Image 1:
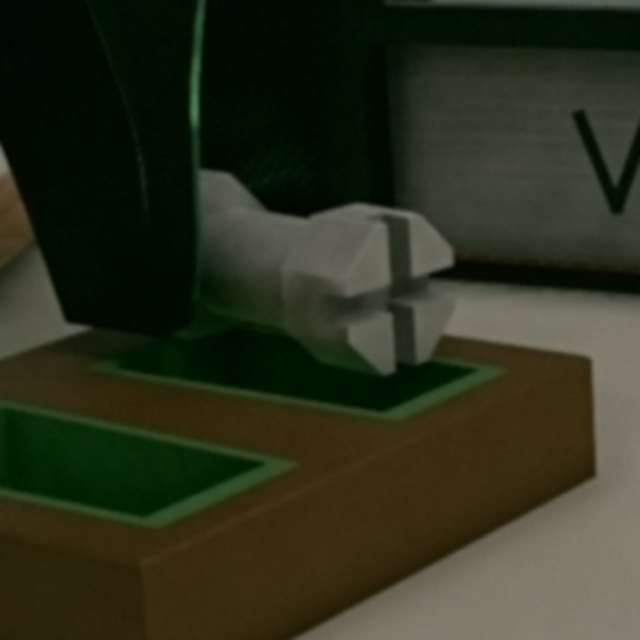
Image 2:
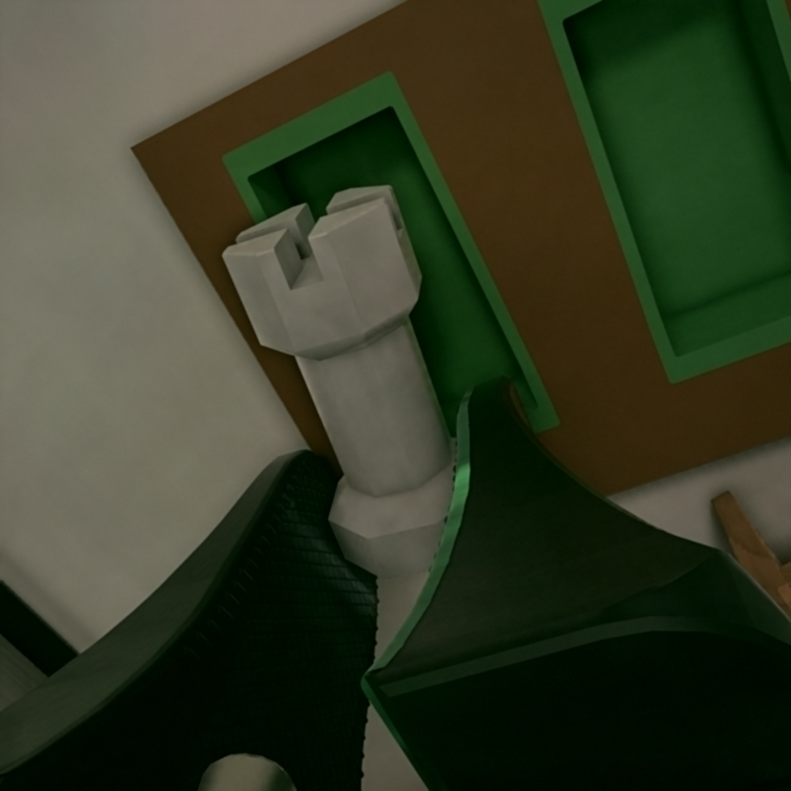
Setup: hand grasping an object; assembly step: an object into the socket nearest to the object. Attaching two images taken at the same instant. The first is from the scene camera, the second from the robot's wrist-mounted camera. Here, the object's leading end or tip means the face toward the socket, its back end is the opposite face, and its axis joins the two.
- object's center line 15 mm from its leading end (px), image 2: (367, 398)
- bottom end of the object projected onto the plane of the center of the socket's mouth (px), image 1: (290, 352)
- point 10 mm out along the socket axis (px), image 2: (389, 328)
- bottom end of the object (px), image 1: (290, 349)
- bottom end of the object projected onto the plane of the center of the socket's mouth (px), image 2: (380, 348)
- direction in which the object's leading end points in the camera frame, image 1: [0.04, 0.97, 0.25]
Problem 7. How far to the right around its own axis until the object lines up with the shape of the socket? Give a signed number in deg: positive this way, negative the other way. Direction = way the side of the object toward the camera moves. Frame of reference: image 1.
7
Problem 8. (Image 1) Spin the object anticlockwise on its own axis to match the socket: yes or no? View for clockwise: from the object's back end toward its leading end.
yes
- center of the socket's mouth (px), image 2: (396, 300)
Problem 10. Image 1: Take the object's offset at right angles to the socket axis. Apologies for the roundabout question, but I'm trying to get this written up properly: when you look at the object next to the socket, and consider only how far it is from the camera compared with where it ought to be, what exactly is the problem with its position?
It's too far from the camera
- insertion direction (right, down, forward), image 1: [0.04, 0.97, 0.24]
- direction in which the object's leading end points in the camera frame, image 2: [0.09, -0.45, 0.89]
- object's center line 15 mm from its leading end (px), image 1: (283, 243)
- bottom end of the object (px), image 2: (379, 349)
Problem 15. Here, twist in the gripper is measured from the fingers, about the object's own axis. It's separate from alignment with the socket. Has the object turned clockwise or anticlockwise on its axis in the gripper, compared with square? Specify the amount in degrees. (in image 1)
7 degrees clockwise
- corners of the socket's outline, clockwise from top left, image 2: (239, 180), (399, 100), (539, 408), (394, 462)
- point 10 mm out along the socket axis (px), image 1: (291, 295)
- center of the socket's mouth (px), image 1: (296, 367)
